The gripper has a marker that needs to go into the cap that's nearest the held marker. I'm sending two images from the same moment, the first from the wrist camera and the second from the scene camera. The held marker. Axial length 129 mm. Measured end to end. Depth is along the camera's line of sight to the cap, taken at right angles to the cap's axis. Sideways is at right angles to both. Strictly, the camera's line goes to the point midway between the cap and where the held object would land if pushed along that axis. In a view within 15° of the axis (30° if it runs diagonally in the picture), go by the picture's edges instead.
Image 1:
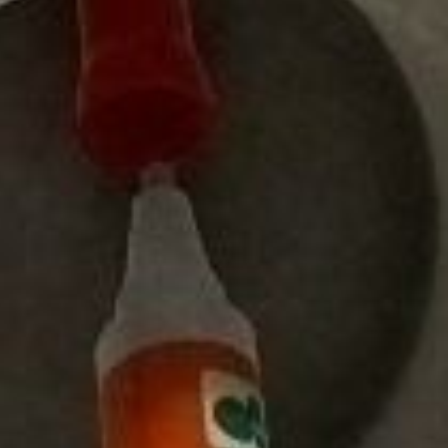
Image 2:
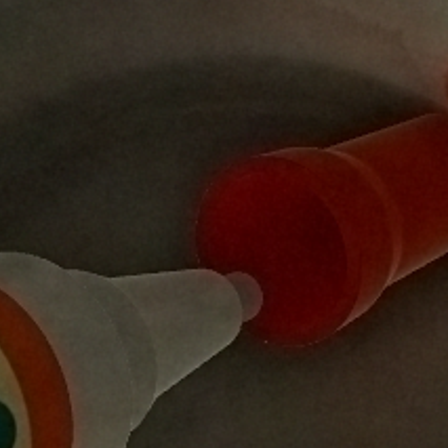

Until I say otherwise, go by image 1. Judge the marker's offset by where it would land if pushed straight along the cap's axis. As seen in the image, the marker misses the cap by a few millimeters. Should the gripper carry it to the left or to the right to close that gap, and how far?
To the left, 0.7 mm
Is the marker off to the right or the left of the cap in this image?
The right
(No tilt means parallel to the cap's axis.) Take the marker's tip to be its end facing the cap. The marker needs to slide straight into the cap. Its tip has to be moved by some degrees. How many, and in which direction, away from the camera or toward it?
3.6 degrees, toward the camera.
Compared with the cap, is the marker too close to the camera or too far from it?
Too far
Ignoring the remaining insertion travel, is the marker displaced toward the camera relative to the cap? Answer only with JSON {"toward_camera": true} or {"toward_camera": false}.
{"toward_camera": false}
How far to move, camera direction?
1.9 mm toward the camera.
